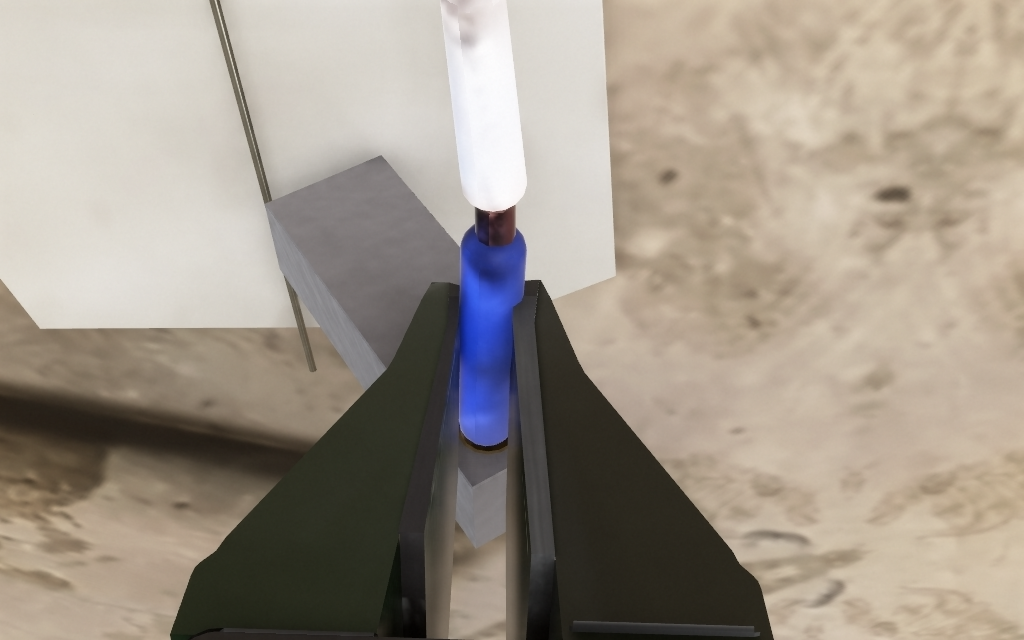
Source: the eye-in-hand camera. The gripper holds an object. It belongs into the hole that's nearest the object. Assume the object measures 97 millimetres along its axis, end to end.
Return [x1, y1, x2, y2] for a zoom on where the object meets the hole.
[370, 290, 650, 570]
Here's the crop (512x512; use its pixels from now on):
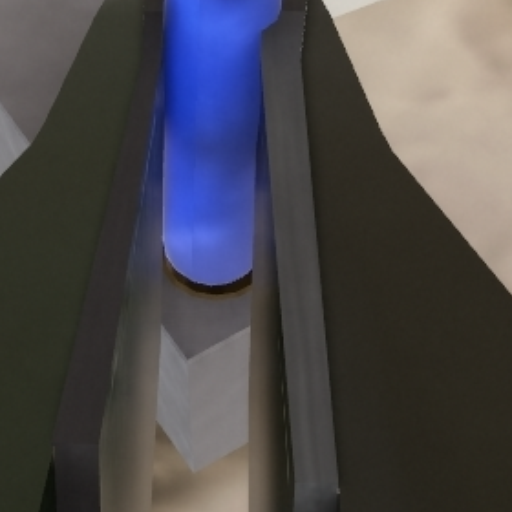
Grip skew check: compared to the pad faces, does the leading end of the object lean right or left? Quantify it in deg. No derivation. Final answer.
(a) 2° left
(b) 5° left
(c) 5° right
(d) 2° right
d
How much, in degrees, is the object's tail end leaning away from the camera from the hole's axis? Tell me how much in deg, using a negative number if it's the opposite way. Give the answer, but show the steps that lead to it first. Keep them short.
Leading end at (214, 254)
30 mm back along its center line: (208, 66)
If it were straight, that would be at (205, 57)
The difference has a component of 9.3 px toward the camera
At about 8.73 px/mm, that's 9.3 / 8.73 = 1.1 mm
Its tail end leans asin(1.1 / 30) = 2° that way, so its leading end points away from the camera
Answer: -2
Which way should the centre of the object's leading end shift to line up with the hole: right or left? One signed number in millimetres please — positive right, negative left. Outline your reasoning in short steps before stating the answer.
Leading end at (214, 254), hole at (219, 249)
Gap along the axis ≈ 5.6 mm
Pushed straight in, it lands at (215, 286)
Its miss has a component of 5.2 px left
Scale that way ≈ 9.89 px/mm
Offset = 5.2 / 9.89 = 0.5 mm
Answer: 0.5
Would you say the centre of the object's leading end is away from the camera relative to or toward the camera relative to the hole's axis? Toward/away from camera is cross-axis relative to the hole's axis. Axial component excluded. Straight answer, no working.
toward
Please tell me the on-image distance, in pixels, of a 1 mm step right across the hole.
9.8
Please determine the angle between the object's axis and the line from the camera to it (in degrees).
33°
